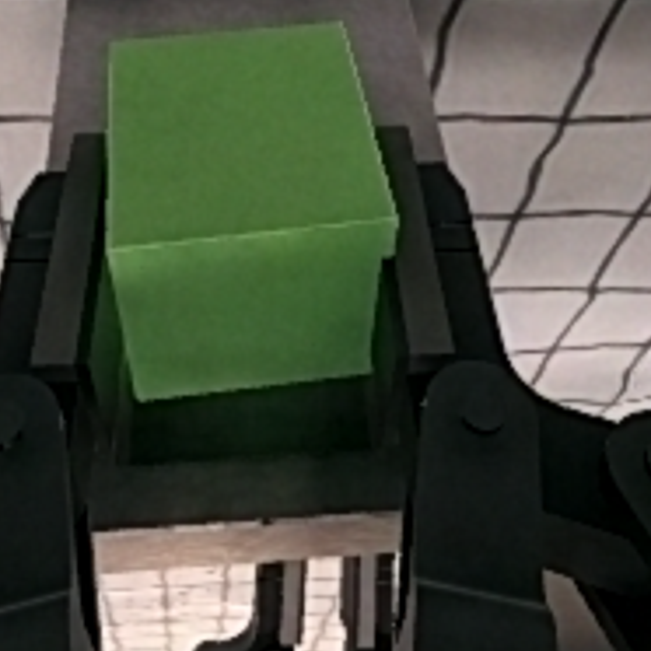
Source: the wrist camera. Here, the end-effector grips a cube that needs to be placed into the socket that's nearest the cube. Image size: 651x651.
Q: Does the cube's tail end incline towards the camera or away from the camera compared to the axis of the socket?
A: Away
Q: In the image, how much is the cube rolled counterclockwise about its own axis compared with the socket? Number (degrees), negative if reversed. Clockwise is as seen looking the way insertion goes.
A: 3.5
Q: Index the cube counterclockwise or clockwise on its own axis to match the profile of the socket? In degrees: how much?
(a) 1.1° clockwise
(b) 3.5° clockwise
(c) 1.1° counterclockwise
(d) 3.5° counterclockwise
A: b
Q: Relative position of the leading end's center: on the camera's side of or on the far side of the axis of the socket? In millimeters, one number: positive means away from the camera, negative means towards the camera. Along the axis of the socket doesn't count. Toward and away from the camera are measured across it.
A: 4.4
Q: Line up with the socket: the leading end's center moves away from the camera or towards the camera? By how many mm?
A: 4.4 mm towards
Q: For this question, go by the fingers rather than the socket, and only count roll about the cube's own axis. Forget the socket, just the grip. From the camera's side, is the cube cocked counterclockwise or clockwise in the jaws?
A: counterclockwise
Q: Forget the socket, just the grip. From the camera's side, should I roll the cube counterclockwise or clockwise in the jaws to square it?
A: clockwise
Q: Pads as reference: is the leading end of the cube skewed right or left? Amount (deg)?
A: 0.0°
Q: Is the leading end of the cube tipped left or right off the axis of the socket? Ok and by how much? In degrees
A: 0.8° left
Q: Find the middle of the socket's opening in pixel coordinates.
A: (243,323)
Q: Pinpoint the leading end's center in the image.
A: (245,276)
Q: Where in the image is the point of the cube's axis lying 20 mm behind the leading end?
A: (242,195)
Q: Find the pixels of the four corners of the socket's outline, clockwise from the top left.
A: (127,218), (348,204), (383,448), (115,467)
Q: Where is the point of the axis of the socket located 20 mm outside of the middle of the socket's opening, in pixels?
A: (239,259)
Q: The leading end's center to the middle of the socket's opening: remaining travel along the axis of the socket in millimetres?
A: 6.6 mm
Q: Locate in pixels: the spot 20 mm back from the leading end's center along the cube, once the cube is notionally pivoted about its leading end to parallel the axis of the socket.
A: (241,207)
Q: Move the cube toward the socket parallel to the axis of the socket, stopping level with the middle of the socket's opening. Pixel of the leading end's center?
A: (246,296)
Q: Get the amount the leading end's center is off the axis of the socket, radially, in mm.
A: 4.5
